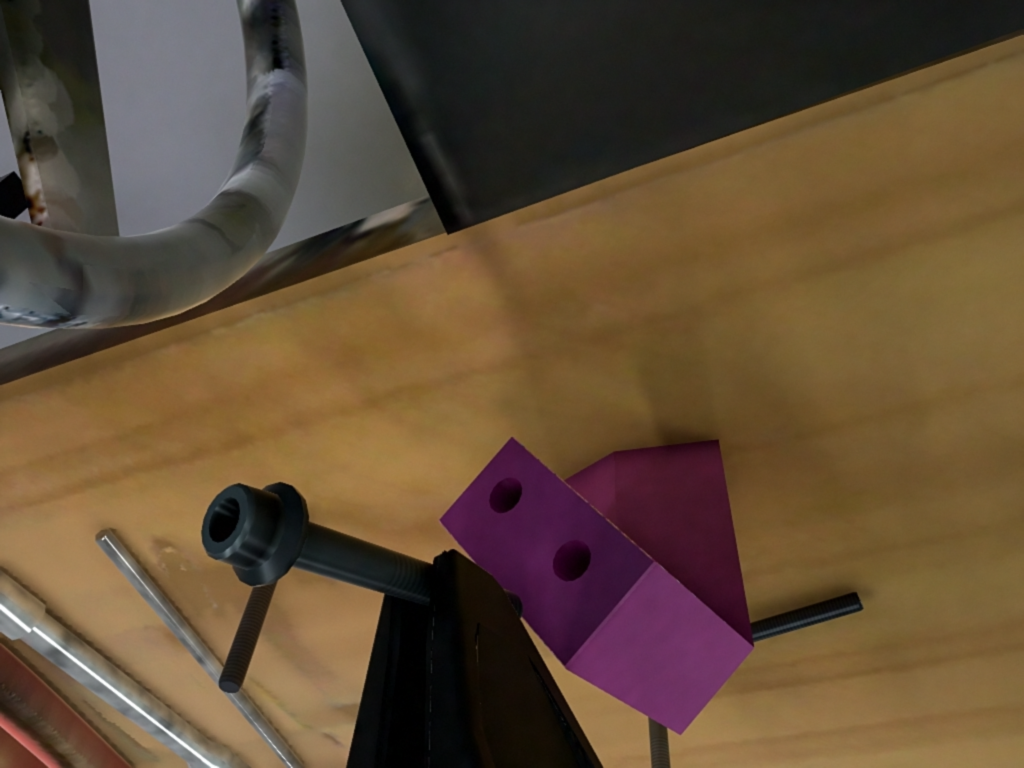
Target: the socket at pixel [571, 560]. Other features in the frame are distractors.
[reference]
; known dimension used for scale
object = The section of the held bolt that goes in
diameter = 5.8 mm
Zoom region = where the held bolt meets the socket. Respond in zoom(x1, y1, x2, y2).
zoom(360, 418, 710, 768)
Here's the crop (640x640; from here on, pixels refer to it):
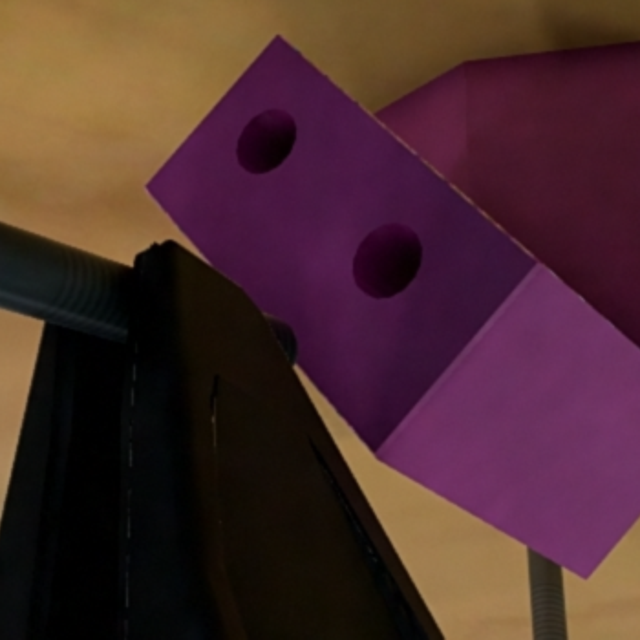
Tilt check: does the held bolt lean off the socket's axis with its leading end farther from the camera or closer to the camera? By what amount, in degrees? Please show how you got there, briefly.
If it were straight, the held bolt would be seen about 39° from end-on
It's seen about 36° from end-on
Its rear end leans 39 - 36 = 3° closer to the camera, so its leading end points farther from the camera
=> farther, 3°
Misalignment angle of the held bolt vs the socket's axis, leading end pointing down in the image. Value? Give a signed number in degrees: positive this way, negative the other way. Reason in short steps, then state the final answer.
Leading end at (274, 351)
30 mm back along its center line: (42, 277)
If it were straight, that would be at (56, 217)
The difference has a component of 56.2 px down in the image
At about 13.92 px/mm, that's 56.2 / 13.92 = 4.0 mm
Its rear end leans asin(4.0 / 30) = 8° that way, so its leading end points up in the image
=> -8
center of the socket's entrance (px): (386, 260)
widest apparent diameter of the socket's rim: 81 px
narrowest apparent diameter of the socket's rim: 63 px
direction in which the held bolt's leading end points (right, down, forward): [0.57, 0.38, 0.73]
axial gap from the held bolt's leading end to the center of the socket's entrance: 10.6 mm
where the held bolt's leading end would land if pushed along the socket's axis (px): (337, 390)
